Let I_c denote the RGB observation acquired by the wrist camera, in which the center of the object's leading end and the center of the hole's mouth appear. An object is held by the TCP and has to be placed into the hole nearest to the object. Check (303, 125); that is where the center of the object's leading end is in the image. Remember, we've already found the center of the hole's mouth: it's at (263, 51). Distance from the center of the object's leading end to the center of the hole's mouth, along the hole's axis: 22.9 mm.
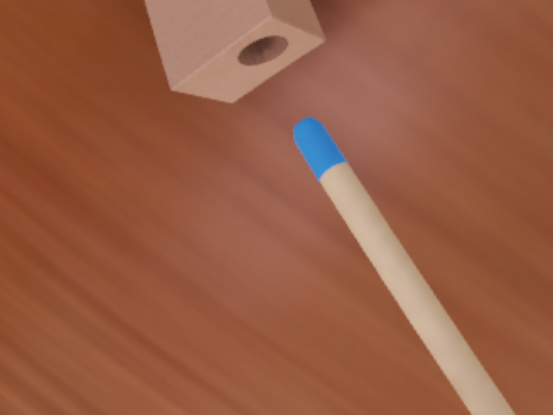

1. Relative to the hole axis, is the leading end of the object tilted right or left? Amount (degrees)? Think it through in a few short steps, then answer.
Leading end at (303, 125)
50 mm back along its center line: (417, 301)
If it were straight, that would be at (384, 321)
The difference has a component of 38.0 px right
At about 4.5 px/mm, that's 38.0 / 4.5 = 8.4 mm
Its rear end leans asin(8.4 / 50) = 10° that way, so its leading end points left
Answer: 10 degrees left

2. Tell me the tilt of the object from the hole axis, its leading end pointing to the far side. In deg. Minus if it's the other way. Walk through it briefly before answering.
If it were straight, the object would be seen about 70° from end-on
It's seen about 65° from end-on
Its rear end leans 70 - 65 = 5° to the near side, so its leading end points to the far side
Answer: 5

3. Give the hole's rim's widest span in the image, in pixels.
53

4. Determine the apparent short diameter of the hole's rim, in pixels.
24

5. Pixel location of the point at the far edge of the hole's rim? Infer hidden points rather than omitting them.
(267, 61)

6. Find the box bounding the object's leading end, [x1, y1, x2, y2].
[290, 115, 316, 134]

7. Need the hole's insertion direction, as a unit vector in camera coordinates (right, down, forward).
[-0.40, -0.91, 0.11]

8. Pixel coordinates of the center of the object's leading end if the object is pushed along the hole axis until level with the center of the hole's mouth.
(272, 45)

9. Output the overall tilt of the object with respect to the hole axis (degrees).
11

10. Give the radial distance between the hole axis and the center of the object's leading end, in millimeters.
2.8
